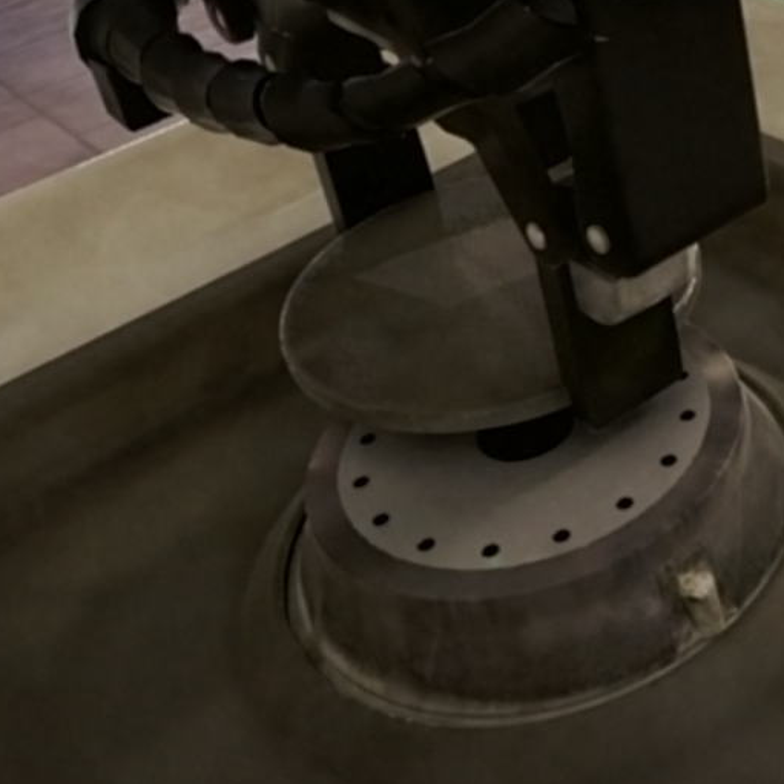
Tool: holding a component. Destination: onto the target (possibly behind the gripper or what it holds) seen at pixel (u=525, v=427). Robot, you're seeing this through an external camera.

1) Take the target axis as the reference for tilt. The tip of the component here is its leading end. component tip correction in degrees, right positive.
2
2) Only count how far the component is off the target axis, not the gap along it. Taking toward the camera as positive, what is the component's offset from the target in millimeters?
-31.7 mm
